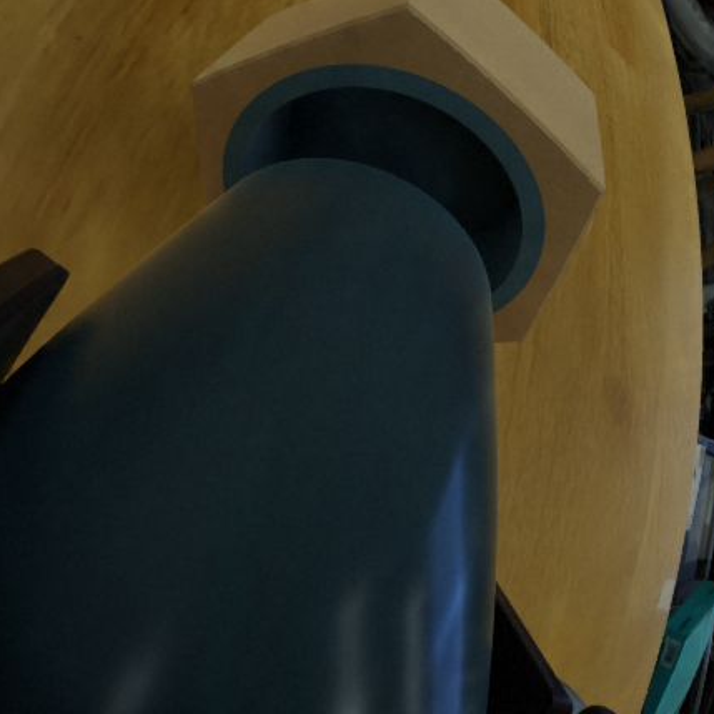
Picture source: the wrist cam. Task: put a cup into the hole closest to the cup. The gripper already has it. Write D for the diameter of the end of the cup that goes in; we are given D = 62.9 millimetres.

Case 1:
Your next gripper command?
Swing the cup's tail end 6° to the far side, pivoting on its leading end. Move the cup 3.2 mm to the far side. Then guide it straight in.
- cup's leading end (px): (343, 285)
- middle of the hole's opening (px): (374, 220)
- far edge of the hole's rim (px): (337, 302)
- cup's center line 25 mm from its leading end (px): (297, 386)
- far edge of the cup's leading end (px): (308, 365)
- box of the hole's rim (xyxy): [240, 86, 522, 319]
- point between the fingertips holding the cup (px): (241, 446)
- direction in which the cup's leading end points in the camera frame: [0.33, -0.67, 0.66]
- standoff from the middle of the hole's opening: 23.2 mm
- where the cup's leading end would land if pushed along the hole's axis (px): (377, 209)
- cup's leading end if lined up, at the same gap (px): (341, 295)
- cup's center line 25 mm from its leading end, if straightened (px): (295, 394)
